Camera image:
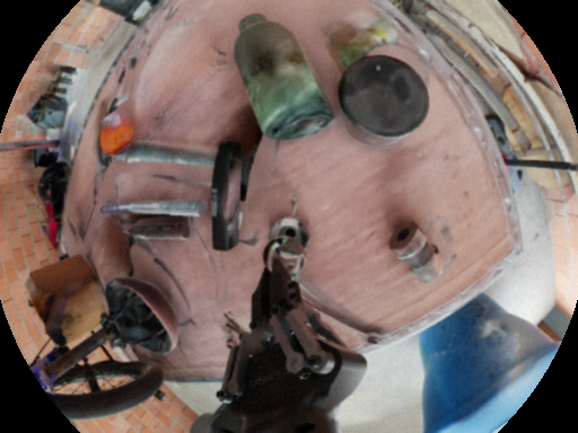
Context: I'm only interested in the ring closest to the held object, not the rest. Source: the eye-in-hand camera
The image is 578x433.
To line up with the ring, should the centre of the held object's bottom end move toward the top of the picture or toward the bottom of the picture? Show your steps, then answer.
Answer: Leading end at (286, 255), ring at (287, 239)
Gap along the axis ≈ 5.5 mm
Pushed straight on, it lands at (287, 253)
Its miss has a component of 14.3 px toward the bottom of the picture
Scale that way ≈ 1.01 px/mm
Offset = 14.3 / 1.01 = 14.2 mm
=> up
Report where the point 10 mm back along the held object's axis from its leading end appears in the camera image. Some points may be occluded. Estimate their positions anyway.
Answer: (283, 259)
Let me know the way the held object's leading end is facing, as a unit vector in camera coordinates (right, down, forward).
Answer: [0.27, -0.10, 0.96]
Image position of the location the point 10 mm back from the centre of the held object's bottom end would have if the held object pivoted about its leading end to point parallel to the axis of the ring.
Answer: (283, 260)
